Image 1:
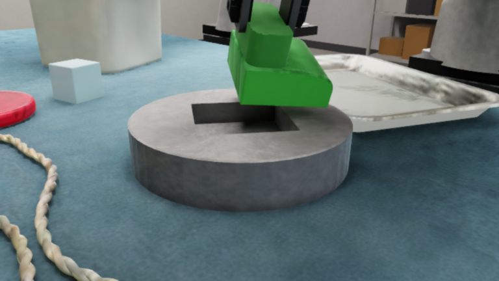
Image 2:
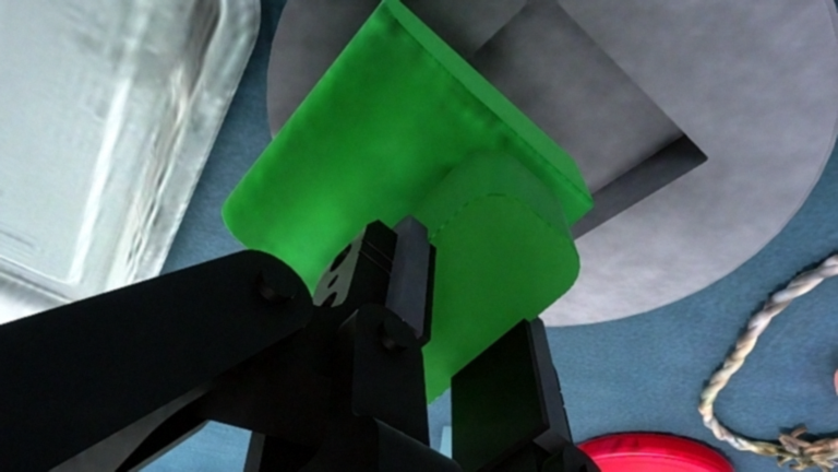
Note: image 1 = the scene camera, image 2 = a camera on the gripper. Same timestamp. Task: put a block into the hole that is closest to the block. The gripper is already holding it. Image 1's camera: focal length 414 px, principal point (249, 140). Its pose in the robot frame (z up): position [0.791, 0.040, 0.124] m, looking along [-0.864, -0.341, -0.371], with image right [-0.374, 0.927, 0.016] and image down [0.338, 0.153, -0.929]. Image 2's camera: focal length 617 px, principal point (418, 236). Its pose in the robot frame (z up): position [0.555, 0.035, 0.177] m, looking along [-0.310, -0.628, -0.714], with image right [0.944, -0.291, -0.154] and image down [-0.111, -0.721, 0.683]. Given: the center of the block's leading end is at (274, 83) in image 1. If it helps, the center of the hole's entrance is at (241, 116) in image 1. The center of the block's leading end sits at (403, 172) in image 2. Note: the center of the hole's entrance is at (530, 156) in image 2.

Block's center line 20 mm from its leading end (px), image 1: (279, 58)
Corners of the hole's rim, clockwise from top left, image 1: (191, 103), (275, 100), (300, 130), (196, 135)
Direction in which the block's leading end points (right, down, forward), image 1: [-0.15, 0.80, 0.58]
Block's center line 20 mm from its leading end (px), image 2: (397, 205)
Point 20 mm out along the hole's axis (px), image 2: (528, 201)
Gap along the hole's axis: 18 mm
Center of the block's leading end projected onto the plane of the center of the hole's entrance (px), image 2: (414, 133)
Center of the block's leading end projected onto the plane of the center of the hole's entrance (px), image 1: (273, 106)

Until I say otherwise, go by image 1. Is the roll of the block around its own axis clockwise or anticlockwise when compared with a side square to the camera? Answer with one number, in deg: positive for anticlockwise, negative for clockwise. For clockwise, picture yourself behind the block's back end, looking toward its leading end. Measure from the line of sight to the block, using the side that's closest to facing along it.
19

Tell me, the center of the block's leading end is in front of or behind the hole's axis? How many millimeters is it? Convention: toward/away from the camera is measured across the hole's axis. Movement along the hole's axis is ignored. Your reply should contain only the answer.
24 mm behind

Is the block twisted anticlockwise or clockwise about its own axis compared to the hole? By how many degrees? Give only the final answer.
1° anticlockwise

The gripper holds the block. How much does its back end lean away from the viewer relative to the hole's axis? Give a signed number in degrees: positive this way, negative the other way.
-14

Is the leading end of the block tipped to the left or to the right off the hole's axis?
Left

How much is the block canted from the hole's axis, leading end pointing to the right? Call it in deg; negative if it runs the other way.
-8

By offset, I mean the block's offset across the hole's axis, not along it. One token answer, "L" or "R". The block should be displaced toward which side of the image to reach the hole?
L

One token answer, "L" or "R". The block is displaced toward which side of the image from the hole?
R
